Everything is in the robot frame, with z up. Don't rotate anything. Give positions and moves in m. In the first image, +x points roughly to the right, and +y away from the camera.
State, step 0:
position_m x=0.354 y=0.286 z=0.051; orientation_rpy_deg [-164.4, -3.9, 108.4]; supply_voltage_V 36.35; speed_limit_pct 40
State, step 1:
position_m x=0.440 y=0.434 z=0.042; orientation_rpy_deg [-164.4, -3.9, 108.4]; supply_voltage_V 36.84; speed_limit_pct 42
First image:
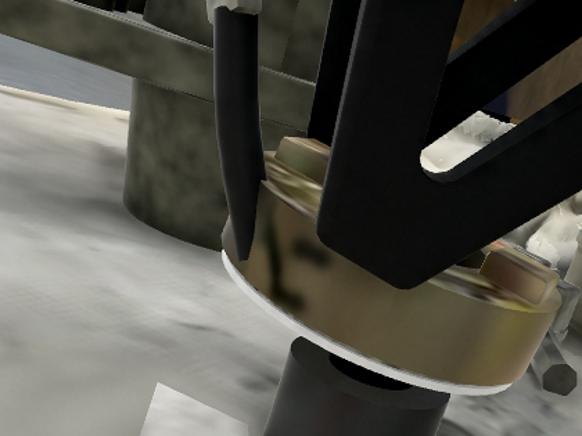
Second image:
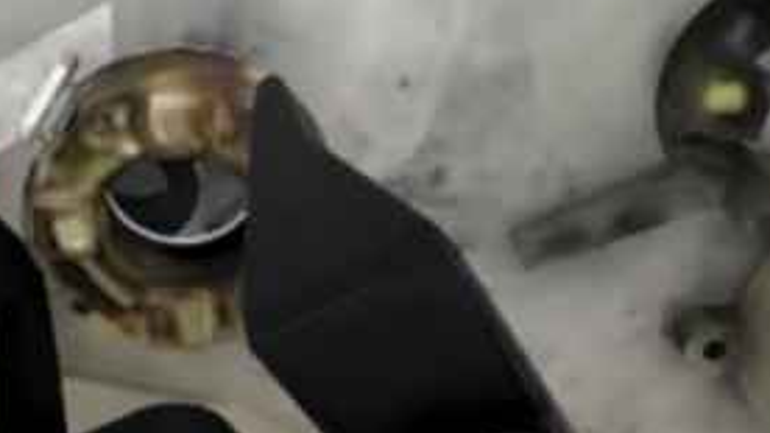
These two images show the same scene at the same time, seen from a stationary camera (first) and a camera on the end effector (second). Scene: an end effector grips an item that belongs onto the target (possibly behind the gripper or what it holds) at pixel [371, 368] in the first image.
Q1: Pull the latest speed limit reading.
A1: 42%
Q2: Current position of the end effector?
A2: x=0.440 y=0.434 z=0.042
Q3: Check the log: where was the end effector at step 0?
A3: x=0.354 y=0.286 z=0.051
